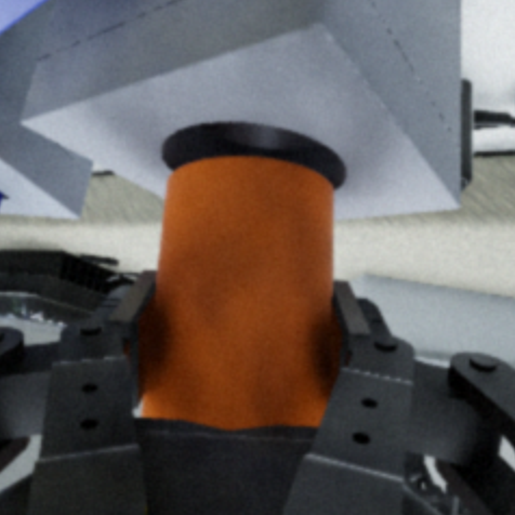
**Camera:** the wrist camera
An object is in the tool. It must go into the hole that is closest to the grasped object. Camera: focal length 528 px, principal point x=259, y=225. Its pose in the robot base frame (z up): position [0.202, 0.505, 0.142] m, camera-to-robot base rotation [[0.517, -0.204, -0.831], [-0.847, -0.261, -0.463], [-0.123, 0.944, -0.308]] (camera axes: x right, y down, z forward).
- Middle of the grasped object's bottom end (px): x=250, y=190
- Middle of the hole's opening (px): x=253, y=168
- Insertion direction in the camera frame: [0.12, -0.94, 0.31]
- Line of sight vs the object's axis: 69 deg
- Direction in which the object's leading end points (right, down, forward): [0.05, -0.95, 0.30]
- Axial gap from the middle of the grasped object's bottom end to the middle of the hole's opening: 5 mm
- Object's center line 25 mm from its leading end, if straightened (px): x=239, y=273
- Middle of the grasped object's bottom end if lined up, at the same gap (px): x=251, y=183
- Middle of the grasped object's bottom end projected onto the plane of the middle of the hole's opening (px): x=252, y=175
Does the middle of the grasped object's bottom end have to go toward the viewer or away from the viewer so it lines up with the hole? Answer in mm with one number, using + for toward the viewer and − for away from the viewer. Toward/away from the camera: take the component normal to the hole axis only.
5
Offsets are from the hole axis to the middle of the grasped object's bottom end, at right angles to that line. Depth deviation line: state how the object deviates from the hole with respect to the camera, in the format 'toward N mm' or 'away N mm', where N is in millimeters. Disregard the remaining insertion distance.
away 5 mm
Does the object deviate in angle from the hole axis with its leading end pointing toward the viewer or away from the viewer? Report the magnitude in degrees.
1 deg toward
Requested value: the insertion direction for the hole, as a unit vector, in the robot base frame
[0.00, 0.00, -1.00]
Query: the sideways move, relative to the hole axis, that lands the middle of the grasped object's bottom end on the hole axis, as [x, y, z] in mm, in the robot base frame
[4.3, 2.3, 0.0]
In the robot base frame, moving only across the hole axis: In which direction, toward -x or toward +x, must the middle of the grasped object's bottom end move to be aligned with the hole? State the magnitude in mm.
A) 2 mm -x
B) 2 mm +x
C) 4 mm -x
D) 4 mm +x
D
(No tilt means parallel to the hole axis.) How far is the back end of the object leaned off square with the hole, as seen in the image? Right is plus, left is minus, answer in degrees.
4°
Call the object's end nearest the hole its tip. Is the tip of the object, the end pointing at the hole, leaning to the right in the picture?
No
